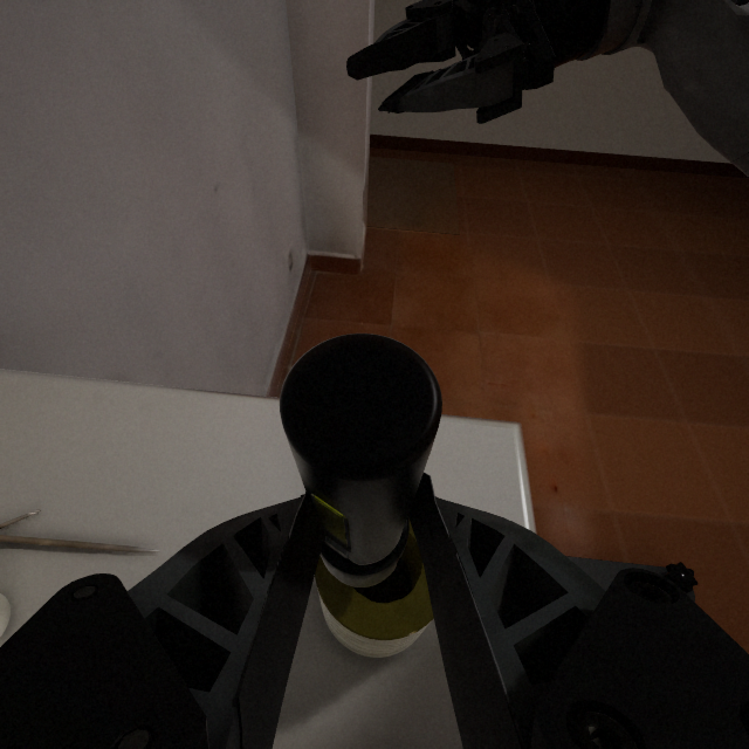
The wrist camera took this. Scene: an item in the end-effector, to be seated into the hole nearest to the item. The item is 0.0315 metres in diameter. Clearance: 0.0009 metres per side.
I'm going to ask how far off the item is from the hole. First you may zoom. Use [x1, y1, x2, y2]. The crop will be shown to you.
[160, 350, 510, 700]
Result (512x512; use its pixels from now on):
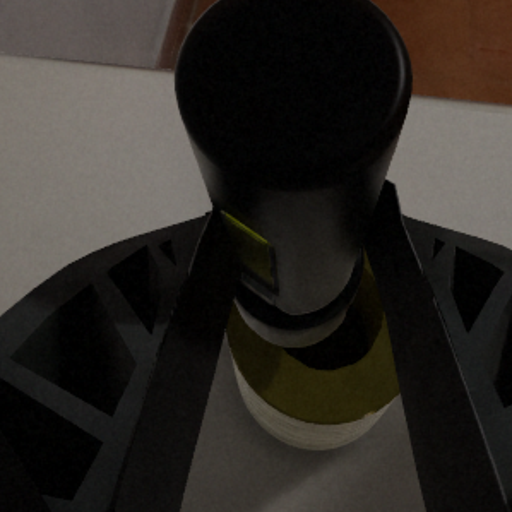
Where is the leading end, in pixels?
(294, 285)
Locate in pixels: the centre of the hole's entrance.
(326, 307)
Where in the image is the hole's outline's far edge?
(333, 251)
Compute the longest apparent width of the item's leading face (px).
120
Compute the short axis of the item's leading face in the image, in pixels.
113
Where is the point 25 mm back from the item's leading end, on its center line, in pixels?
(294, 264)
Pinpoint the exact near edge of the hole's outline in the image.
(318, 369)
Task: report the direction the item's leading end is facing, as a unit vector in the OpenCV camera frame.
[-0.02, 0.53, 0.85]
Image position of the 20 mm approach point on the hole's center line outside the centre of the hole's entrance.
(331, 285)
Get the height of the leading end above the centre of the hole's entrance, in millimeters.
20.5
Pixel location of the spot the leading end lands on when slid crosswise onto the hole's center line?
(331, 285)
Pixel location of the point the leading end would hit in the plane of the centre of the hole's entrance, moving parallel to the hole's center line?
(293, 307)
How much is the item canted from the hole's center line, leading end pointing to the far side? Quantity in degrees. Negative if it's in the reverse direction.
7
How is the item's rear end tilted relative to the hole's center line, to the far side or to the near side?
near side
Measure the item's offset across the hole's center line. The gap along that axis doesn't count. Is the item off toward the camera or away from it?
toward
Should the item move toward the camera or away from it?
away
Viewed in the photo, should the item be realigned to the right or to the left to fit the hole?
Right
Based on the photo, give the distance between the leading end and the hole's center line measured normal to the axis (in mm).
9.8
